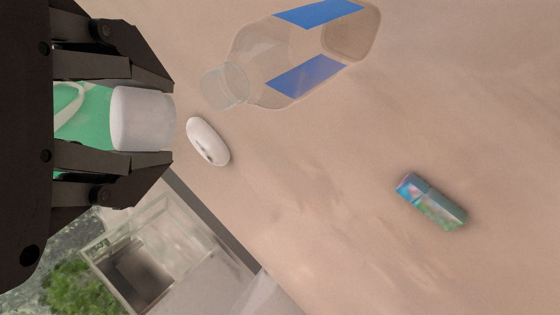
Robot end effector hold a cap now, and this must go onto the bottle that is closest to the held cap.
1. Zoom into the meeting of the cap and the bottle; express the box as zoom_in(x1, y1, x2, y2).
zoom_in(70, 0, 310, 240)
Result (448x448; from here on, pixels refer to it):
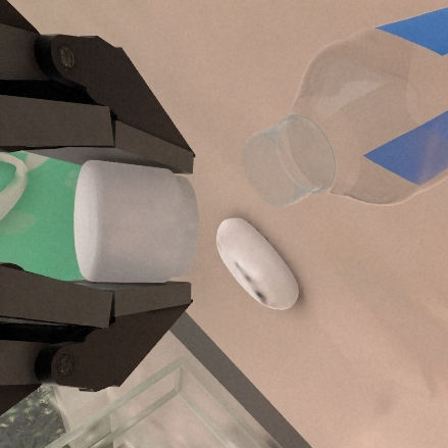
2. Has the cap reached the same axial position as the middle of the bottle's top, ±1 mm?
No
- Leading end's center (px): [180, 227]
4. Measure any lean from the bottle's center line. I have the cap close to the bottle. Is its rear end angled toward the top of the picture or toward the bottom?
Top
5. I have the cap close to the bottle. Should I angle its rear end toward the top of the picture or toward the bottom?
Bottom
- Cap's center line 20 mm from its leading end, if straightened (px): [116, 258]
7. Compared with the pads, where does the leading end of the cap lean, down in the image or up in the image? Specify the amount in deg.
0°
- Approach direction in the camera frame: [0.60, -0.49, 0.64]
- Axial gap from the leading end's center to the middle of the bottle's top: 40.9 mm
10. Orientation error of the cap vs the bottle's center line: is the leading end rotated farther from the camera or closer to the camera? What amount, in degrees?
Closer, 4°
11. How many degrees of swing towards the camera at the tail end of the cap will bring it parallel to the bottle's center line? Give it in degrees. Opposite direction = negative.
4
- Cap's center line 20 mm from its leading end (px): [103, 221]
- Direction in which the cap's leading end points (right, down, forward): [0.76, -0.01, 0.65]
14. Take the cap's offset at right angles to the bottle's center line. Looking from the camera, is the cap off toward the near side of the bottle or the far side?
Near side
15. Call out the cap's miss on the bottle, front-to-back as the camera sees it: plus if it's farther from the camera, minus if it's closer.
-4.0 mm
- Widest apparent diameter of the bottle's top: 81 px
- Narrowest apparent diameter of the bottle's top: 46 px
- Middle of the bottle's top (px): [272, 170]
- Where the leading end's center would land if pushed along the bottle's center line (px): [283, 177]
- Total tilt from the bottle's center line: 29°
